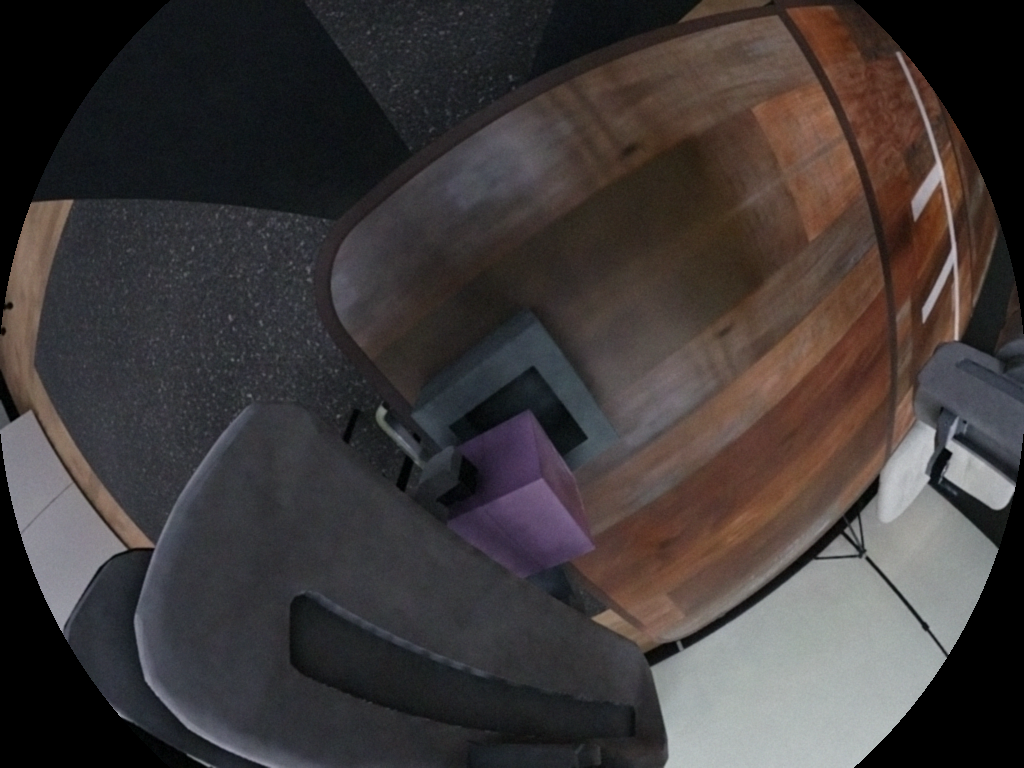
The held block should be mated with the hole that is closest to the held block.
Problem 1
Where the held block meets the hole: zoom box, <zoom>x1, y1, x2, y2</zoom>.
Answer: <zoom>400, 290, 690, 580</zoom>
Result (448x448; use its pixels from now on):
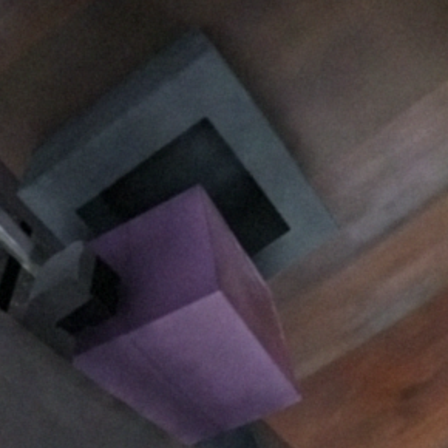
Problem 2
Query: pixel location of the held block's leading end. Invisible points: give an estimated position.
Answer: (170, 273)
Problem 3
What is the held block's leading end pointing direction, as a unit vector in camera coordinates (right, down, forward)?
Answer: [-0.05, -0.42, 0.91]
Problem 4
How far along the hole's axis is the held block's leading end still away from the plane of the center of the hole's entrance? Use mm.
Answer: 4.7 mm
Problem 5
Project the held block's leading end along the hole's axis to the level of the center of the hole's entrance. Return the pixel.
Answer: (168, 265)
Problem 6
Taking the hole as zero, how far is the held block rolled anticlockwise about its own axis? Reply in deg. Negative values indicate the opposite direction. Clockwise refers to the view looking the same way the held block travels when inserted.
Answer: -6
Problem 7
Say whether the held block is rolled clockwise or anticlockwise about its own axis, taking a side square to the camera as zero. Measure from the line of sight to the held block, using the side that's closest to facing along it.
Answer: Anticlockwise
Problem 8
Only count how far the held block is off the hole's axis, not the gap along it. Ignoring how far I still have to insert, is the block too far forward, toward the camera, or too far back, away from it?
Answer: It's too far back.
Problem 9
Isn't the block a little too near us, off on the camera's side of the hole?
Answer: No
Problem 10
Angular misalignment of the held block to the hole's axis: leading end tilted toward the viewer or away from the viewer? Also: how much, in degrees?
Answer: 3° toward
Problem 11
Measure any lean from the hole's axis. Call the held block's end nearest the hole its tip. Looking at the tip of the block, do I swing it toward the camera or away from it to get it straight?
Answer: Away
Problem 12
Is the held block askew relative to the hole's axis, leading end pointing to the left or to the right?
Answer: Right
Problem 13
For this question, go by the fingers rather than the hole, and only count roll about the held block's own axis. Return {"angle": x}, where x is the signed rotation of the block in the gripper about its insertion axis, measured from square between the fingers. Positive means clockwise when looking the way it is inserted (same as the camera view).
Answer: {"angle": 8}
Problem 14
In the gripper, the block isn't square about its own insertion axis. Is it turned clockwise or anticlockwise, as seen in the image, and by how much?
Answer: clockwise, 8°
